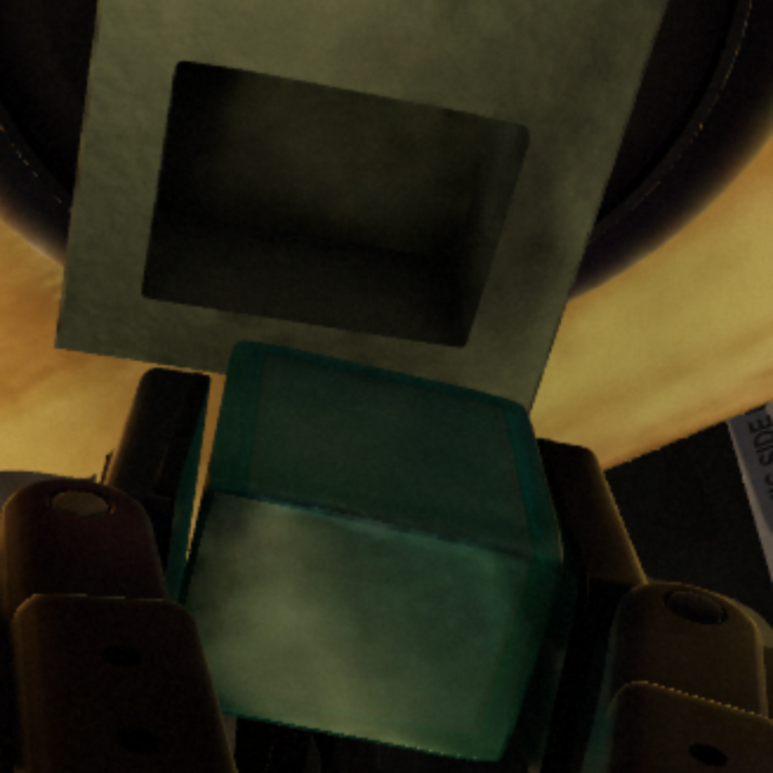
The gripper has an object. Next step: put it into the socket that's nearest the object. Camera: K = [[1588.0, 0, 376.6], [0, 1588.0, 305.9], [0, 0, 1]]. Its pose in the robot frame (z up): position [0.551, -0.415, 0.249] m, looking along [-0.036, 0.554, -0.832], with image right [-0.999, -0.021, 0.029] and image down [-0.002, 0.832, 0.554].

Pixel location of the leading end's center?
[357, 466]
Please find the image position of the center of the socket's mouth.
[330, 212]
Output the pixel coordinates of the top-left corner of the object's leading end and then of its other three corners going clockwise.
[235, 333], [527, 396], [470, 590], [190, 534]
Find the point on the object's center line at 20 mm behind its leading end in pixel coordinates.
[359, 553]
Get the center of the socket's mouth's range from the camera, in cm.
17.9 cm
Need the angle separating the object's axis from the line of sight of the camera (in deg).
26
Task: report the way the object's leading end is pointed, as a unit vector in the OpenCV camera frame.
[-0.02, -0.34, 0.94]
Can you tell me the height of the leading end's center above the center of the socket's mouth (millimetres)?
16.4
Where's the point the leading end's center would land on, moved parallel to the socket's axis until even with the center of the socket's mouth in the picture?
[354, 379]
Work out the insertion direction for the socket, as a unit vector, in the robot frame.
[0.00, 0.00, -1.00]
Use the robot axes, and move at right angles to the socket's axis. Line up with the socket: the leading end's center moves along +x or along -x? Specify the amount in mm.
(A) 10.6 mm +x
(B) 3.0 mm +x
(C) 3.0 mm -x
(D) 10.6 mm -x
B
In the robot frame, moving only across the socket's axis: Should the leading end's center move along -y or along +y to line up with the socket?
-y
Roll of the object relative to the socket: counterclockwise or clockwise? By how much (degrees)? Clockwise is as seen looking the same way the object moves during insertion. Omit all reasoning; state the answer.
2 deg clockwise
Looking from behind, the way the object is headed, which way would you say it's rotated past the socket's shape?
Clockwise.
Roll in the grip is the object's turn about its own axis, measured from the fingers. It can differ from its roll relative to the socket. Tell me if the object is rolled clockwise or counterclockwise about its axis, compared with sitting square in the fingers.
clockwise
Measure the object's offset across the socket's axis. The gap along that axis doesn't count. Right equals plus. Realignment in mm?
-2.4 mm
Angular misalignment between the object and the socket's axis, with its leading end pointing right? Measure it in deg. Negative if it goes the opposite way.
0
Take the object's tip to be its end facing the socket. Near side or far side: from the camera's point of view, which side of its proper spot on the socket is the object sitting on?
Far side
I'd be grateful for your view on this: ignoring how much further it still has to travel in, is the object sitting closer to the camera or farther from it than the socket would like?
farther
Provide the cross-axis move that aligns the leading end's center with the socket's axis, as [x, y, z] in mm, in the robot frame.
[3.0, -23.2, 0.0]
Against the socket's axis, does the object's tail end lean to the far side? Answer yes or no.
no
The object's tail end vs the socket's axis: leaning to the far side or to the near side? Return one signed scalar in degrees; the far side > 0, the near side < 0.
-14
